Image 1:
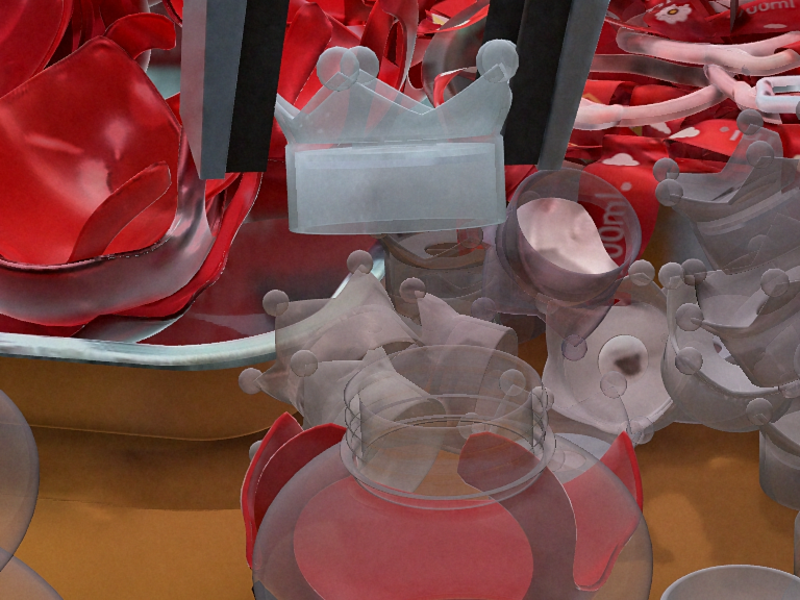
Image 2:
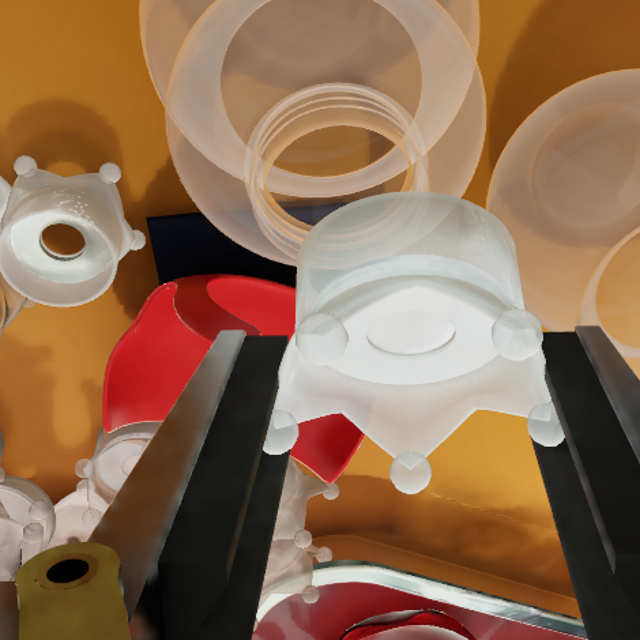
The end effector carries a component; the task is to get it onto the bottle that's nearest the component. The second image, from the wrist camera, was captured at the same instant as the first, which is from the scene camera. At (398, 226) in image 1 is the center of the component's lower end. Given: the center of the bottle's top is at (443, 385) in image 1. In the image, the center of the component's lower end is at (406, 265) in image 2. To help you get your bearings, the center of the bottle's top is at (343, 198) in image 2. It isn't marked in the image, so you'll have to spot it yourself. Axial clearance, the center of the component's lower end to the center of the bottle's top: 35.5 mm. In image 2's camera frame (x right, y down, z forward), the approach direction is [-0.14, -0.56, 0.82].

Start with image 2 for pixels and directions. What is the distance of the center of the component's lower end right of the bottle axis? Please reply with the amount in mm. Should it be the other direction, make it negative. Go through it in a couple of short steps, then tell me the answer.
Leading end at (406, 265), bottle at (343, 198)
Gap along the axis ≈ 35.5 mm
Pushed straight on, it lands at (383, 173)
Its miss has a component of 44.7 px right
Scale that way ≈ 4.81 px/mm
Offset = 44.7 / 4.81 = 9.3 mm
So: 9.3
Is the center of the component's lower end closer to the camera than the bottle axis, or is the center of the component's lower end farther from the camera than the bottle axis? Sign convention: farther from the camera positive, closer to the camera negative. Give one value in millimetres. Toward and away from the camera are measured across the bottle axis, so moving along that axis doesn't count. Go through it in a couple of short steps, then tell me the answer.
Image 2: leading end at (406, 265), bottle at (343, 198)
Image 1: leading end at (398, 226), bottle at (443, 385)
Let g be the gap along the axis, d the offset away from image 2's camera, and s the offset to the right in image 2
s ≈ 9.3 mm
In image 2 it looks 13.3 mm out along the axis: 0.48 g + 0.88 d - 0.04 s = 13.3
In image 1 it looks 28.5 mm out along the axis: 0.89 g + 0.41 d - 0.18 s = 28.5
Solving: g = 35.7 mm, d = -3.9 mm
So: -3.9
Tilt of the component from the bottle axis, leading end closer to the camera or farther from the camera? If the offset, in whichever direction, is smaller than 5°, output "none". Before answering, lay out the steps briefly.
If it were straight, the component would be seen about 33° from end-on
It's seen about 52° from end-on
Its rear end leans 52 - 33 = 19° farther from the camera, so its leading end points closer to the camera
So: Closer
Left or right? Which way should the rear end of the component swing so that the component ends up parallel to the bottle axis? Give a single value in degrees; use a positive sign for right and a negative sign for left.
8
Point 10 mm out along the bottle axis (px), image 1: (441, 336)
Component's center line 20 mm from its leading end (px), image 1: (392, 113)
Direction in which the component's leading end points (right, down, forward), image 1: [0.04, 0.99, 0.09]
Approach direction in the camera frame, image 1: [0.04, 0.91, 0.42]
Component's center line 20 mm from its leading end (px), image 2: (412, 360)
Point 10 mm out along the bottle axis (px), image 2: (347, 222)
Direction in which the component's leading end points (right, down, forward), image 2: [-0.05, -0.80, 0.60]
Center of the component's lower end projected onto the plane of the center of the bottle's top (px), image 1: (406, 404)
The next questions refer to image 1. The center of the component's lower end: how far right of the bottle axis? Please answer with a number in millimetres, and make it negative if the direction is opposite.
-7.0
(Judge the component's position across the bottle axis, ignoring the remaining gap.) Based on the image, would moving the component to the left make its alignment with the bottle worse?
Yes
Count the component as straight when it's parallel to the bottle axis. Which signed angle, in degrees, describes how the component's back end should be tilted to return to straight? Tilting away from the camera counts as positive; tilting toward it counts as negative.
-20°
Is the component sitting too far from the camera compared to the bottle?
No
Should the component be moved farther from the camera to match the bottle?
Yes
